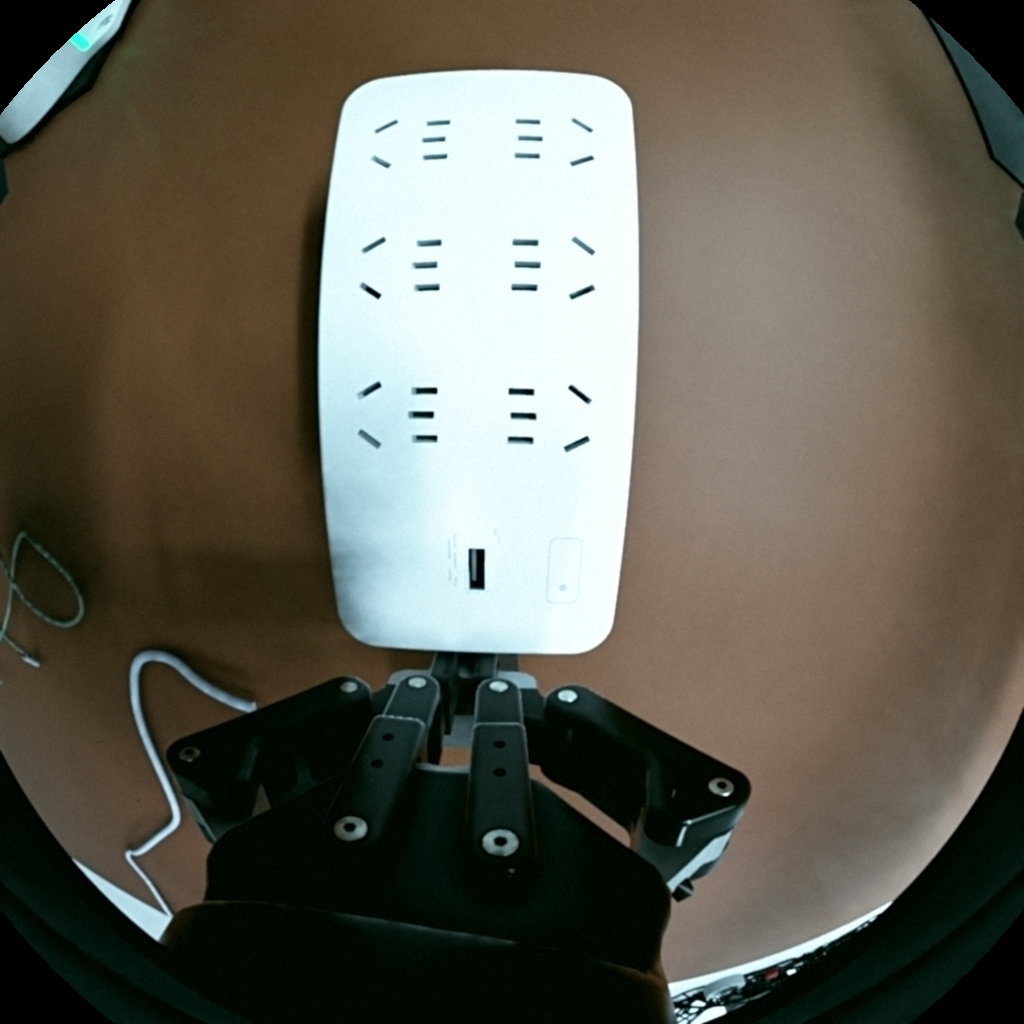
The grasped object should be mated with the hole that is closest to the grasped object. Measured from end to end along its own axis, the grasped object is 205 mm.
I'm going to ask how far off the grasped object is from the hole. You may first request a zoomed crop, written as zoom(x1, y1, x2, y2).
zoom(390, 580, 530, 720)
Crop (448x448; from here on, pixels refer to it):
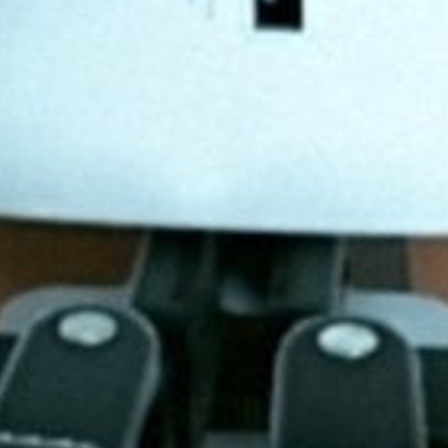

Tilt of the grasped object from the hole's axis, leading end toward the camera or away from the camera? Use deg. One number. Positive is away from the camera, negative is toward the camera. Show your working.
Leading end at [254, 295]
30 mm back along its center line: [249, 66]
If it were straight, that would be at [246, 57]
The difference has a component of 8.3 px toward the camera
At about 3.79 px/mm, that's 8.3 / 3.79 = 2.2 mm
Its tail end leans asin(2.2 / 30) = 4° that way, so its leading end points away from the camera
Answer: 4

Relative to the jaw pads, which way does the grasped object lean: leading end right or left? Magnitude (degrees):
0 degrees
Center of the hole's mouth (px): [259, 365]
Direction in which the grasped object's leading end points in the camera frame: [-0.03, 0.96, 0.28]
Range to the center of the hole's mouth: 17.2 cm
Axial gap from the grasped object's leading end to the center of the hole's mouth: 9.9 mm
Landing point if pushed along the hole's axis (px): [257, 364]
